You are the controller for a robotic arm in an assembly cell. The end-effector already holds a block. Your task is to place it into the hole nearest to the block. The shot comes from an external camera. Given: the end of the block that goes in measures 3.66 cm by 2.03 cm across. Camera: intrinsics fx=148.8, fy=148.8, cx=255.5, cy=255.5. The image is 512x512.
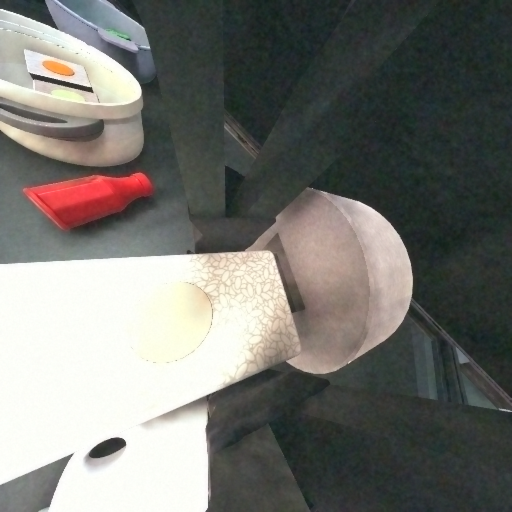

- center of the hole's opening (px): (277, 275)
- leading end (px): (274, 300)
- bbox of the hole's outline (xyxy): [258, 231, 305, 317]
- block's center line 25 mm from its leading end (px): (211, 313)
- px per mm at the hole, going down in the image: 1.9
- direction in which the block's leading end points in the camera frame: [0.91, -0.06, 0.41]
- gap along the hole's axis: 12 mm
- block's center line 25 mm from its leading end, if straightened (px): (211, 312)
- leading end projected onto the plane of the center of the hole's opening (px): (295, 295)
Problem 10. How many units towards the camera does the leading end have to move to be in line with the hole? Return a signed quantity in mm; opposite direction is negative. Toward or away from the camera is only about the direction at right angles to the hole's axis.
-11
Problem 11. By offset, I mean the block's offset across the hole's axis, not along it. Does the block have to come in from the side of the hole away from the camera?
No
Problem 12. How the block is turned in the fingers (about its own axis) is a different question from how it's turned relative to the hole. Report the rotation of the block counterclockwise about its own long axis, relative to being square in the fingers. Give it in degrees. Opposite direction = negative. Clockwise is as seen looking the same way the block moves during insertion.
-2
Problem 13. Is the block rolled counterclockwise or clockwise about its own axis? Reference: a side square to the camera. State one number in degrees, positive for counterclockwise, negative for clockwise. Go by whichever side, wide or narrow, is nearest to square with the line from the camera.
5
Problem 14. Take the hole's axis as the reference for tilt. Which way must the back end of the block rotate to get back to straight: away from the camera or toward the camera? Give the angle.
Toward the camera, 5°
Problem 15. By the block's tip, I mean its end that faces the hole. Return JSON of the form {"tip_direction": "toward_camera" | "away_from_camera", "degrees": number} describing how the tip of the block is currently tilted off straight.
{"tip_direction": "toward_camera", "degrees": 5}
